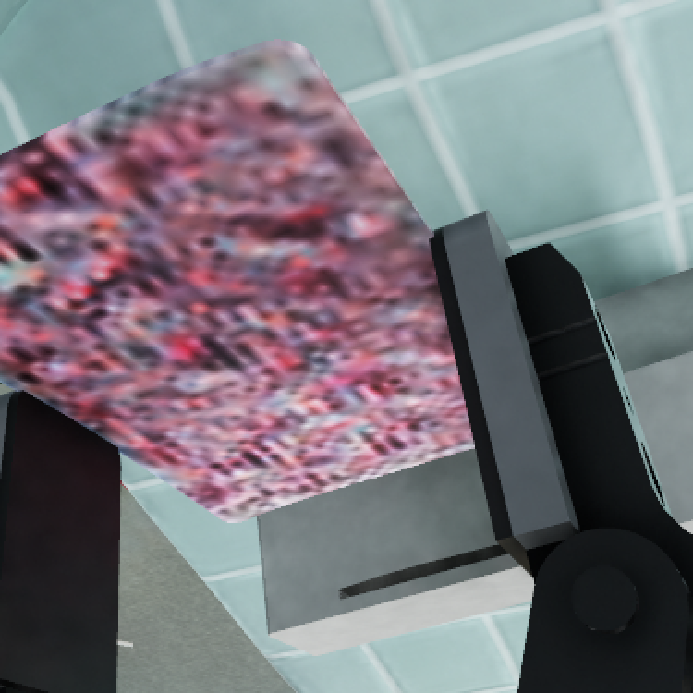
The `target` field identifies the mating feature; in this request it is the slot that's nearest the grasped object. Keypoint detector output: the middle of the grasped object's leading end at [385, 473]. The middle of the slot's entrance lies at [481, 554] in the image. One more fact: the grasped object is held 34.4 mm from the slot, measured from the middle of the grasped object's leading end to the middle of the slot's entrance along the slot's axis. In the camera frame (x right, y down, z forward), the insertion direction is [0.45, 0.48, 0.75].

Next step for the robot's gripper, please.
Shift the grasped object 4.6 mm right and 4.3 mm toward the bottom of the picture. Then guide it straight in.
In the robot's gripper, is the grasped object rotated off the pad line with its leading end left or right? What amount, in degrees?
0°
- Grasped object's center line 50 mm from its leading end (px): [225, 330]
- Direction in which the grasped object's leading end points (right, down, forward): [0.45, 0.49, 0.74]
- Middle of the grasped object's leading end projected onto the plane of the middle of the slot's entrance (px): [455, 534]
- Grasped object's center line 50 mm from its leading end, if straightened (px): [227, 335]
